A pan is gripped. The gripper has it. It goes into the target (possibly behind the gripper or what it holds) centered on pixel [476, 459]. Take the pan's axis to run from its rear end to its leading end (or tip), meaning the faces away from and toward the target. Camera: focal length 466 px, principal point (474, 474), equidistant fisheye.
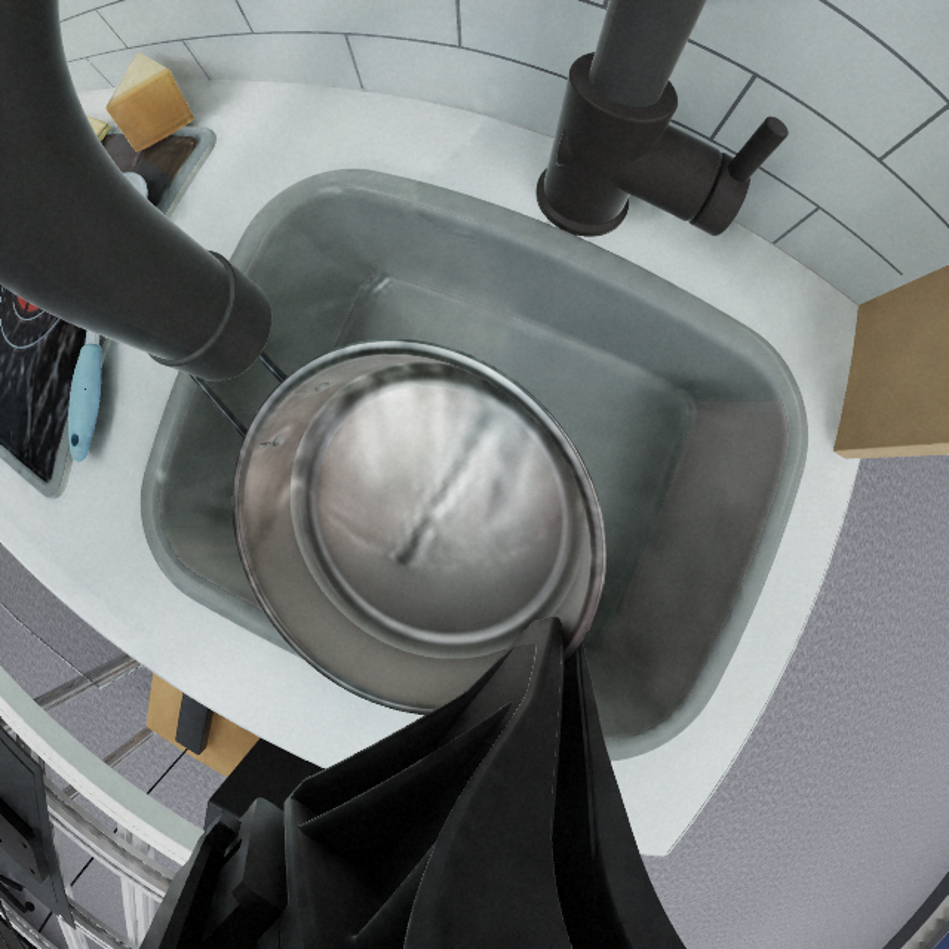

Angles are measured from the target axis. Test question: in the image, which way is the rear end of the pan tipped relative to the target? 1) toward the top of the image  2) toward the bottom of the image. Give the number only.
2

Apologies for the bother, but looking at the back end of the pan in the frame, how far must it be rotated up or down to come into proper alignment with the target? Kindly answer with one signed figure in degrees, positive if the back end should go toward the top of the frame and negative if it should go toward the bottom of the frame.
+13°

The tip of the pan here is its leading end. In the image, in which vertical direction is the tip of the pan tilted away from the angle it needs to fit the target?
Up

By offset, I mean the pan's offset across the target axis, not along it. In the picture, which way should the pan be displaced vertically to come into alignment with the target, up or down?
Up

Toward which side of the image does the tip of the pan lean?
Right

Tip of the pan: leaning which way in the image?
Right

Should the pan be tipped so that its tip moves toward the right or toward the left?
Its tip should move toward the left.

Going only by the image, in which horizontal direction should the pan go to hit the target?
Rightward

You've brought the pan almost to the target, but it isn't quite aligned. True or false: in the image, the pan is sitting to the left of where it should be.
True

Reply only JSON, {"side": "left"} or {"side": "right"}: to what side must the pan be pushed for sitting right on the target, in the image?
{"side": "right"}
